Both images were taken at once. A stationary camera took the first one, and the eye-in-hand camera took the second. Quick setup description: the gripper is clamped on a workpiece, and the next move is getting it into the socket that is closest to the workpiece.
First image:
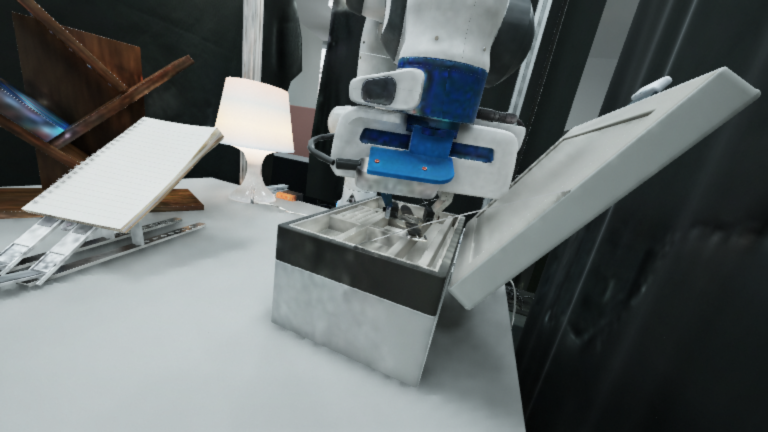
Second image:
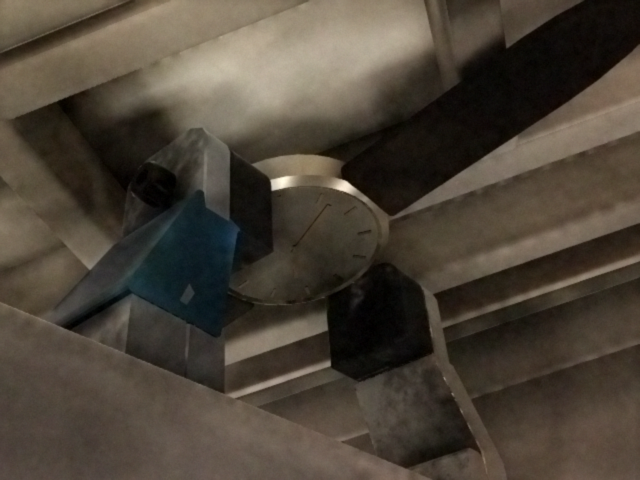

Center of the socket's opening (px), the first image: (396, 222)
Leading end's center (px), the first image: (408, 224)
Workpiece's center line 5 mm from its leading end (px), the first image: (409, 220)
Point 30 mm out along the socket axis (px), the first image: (401, 200)
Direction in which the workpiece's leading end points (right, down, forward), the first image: [-0.16, 0.95, 0.27]
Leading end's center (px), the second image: (289, 218)
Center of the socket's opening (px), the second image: (268, 142)
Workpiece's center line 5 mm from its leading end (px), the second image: (292, 238)
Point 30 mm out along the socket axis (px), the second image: (298, 276)
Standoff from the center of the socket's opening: 3 mm
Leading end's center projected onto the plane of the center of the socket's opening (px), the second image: (286, 207)
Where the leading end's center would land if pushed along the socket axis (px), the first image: (408, 226)
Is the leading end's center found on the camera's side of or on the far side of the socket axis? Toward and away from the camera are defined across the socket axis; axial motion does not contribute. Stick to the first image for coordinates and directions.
Camera's side
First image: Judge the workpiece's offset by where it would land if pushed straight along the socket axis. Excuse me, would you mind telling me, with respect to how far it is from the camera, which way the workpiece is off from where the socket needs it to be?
Too near the camera
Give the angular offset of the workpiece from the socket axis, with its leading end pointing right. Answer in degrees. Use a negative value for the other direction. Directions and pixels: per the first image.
1
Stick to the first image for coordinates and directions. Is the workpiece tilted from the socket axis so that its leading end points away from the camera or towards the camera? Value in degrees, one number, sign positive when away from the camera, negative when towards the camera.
1
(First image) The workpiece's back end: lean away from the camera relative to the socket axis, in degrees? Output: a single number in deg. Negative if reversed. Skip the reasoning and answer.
-1
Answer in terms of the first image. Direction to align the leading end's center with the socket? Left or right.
Left
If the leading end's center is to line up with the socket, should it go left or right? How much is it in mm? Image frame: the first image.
Left, 15 mm
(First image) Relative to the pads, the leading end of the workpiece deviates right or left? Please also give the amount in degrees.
Hard to tell from this view: somewhere between 8° left and 27° right. A closer look or another angle would help.
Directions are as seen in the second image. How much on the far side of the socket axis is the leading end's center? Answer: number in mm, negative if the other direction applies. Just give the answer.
16
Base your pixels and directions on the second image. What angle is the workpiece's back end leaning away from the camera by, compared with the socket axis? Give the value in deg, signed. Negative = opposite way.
0
